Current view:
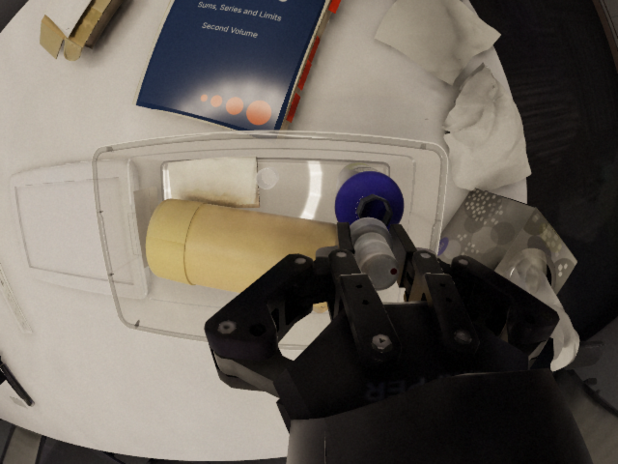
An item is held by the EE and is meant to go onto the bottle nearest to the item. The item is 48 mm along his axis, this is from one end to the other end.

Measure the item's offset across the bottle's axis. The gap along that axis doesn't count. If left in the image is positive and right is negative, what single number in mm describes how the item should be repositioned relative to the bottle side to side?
-8 mm
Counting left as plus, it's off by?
8 mm
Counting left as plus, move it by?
-8 mm
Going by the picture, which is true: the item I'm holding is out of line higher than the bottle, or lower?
lower
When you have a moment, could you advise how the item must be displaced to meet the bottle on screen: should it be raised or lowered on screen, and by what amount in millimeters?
Raised, 13 mm
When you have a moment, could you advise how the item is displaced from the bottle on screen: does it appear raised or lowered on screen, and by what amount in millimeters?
Lowered, 13 mm
